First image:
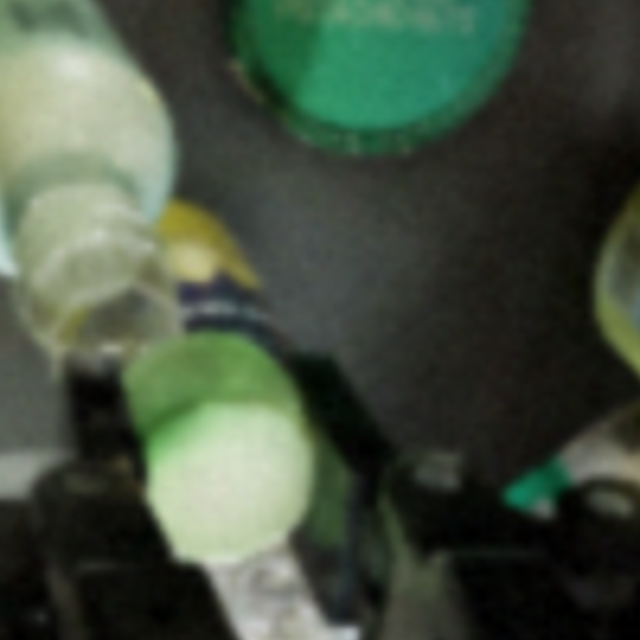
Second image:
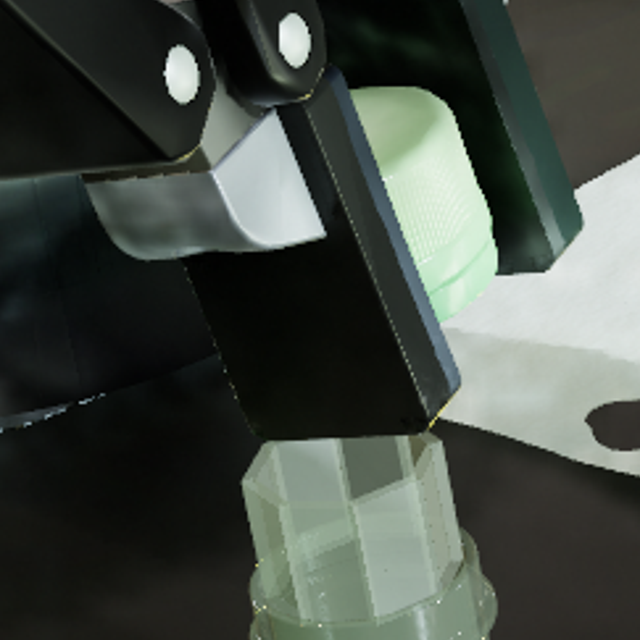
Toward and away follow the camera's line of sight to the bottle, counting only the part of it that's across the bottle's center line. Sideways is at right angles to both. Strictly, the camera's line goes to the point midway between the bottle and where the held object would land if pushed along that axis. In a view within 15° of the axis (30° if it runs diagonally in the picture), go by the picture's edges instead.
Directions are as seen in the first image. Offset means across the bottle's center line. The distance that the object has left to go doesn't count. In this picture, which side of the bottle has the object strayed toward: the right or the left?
It has strayed toward the right.
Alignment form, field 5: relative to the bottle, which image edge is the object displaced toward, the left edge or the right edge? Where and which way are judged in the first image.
Right edge
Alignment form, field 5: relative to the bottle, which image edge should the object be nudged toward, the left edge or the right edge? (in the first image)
Left edge
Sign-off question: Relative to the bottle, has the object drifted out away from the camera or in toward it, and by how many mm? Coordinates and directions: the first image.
Out away from the camera, 6.1 mm
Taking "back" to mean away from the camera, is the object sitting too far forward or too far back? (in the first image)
too far back
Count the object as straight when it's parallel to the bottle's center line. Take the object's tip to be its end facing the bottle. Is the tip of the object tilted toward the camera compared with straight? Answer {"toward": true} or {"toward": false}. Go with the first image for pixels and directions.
{"toward": false}
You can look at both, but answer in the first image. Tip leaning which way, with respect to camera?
Away from the camera.
